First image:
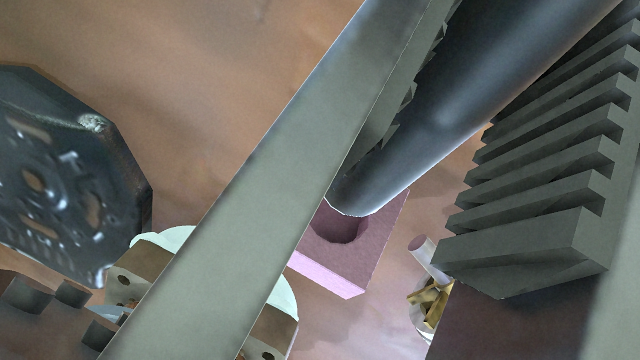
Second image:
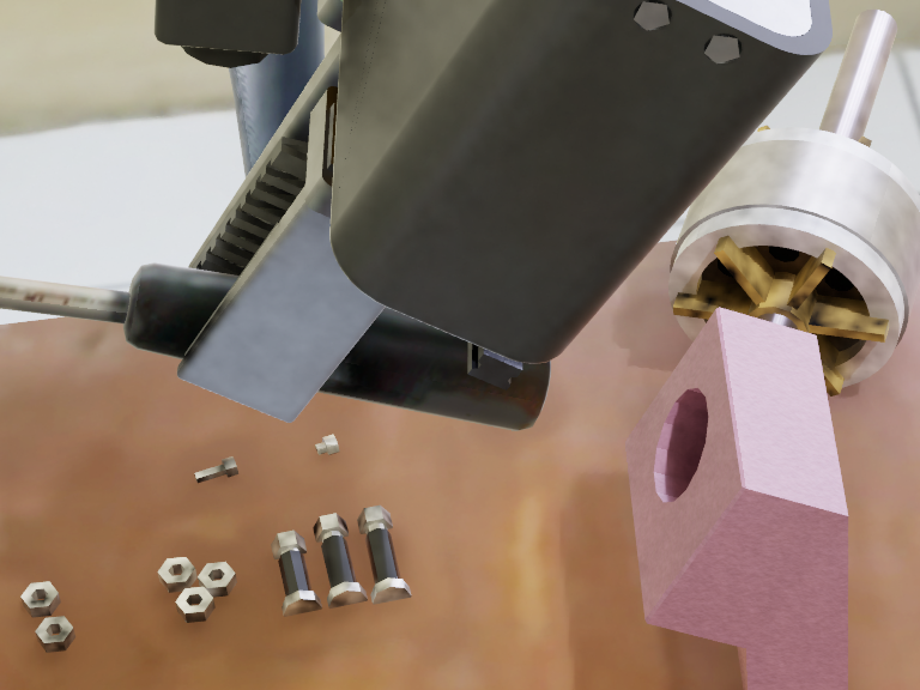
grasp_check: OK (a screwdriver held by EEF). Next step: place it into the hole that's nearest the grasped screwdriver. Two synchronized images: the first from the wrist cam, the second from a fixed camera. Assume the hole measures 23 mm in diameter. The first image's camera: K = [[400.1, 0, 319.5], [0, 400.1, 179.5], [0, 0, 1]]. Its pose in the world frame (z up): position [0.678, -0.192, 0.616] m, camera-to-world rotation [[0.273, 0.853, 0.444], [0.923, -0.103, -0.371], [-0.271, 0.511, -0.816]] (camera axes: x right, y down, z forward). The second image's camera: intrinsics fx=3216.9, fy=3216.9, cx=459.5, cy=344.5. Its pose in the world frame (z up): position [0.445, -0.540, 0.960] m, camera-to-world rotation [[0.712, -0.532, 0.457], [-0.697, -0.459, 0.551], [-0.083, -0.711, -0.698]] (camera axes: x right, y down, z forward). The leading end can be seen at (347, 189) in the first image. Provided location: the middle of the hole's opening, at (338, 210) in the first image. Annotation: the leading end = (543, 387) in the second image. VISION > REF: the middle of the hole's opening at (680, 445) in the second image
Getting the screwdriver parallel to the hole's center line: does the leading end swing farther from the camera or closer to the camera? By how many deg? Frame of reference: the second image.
Farther, 8.9°

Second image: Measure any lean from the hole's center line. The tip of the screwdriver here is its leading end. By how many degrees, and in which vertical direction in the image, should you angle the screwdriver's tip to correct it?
4.7° down

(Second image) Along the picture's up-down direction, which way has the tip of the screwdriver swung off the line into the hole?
Upward

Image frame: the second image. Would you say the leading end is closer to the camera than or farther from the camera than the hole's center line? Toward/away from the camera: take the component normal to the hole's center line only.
Closer

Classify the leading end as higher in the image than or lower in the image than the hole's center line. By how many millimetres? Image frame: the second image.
Higher, 3.7 mm

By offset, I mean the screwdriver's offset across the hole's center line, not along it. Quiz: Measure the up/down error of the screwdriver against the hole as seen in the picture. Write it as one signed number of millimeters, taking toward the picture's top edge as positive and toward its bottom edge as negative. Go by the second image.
+3.7 mm
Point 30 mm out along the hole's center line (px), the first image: (367, 176)
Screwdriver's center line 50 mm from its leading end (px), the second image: (282, 338)
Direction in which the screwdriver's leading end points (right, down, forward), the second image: [0.97, 0.18, 0.17]
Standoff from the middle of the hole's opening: 33.2 mm
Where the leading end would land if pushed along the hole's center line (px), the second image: (701, 431)
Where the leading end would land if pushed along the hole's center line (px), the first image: (318, 225)

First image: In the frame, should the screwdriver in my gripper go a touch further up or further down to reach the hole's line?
up

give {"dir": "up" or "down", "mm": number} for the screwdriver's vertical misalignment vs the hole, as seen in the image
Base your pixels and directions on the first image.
{"dir": "down", "mm": 5.7}

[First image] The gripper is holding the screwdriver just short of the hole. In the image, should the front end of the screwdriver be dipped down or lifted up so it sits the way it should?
up

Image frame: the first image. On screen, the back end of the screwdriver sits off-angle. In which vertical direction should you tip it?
Down
